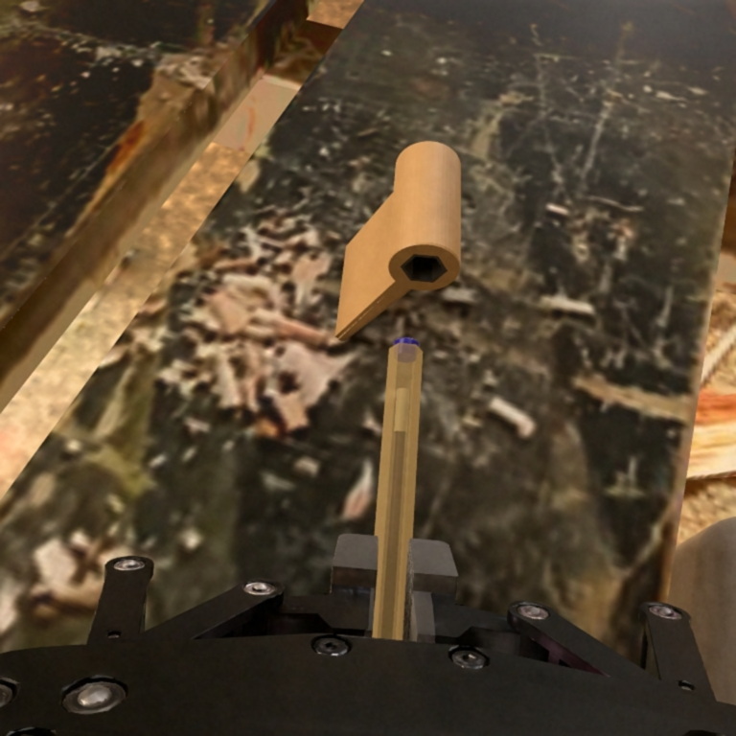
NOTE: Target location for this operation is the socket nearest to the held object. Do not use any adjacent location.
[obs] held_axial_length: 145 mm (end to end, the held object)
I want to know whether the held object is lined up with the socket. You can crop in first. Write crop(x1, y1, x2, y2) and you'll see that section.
crop(280, 210, 570, 500)
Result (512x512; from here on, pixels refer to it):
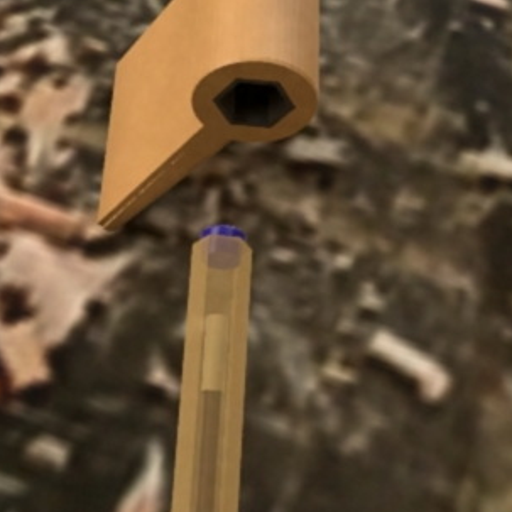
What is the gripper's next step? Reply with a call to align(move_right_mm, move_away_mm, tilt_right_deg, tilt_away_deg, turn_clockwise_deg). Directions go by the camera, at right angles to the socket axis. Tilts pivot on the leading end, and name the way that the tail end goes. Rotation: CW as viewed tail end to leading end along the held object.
align(3.3, -4.3, 1, -7, 0)
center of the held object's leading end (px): (223, 233)
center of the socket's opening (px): (254, 103)
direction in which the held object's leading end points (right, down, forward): [0.09, -0.91, 0.41]
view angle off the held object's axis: 63.4°
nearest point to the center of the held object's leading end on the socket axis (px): (249, 216)
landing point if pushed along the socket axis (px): (229, 122)
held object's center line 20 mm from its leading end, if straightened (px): (215, 370)
